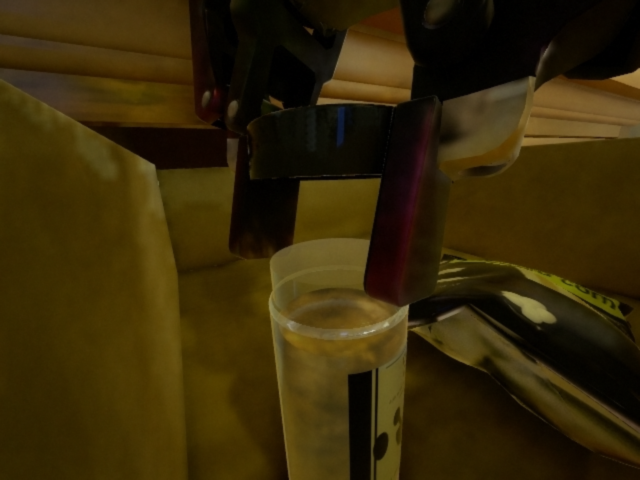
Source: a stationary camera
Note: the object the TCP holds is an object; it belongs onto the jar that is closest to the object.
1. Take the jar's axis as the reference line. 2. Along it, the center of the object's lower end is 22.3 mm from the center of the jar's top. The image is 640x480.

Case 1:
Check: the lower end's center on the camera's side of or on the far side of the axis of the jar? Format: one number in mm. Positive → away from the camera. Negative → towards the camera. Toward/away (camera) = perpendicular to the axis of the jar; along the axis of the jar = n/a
-0.4

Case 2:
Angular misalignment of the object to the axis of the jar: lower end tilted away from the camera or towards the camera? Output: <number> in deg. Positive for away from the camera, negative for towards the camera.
-5

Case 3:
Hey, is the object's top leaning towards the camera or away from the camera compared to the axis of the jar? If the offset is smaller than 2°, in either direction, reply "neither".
Away

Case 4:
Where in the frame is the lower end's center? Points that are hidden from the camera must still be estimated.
(334, 178)

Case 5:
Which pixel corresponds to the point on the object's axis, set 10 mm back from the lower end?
(334, 139)

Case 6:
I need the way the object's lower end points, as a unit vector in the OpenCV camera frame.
[0.03, 0.98, 0.21]

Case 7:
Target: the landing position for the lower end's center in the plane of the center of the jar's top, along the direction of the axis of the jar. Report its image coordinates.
(336, 255)

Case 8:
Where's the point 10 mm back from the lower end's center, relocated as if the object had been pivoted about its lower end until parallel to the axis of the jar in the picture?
(333, 138)
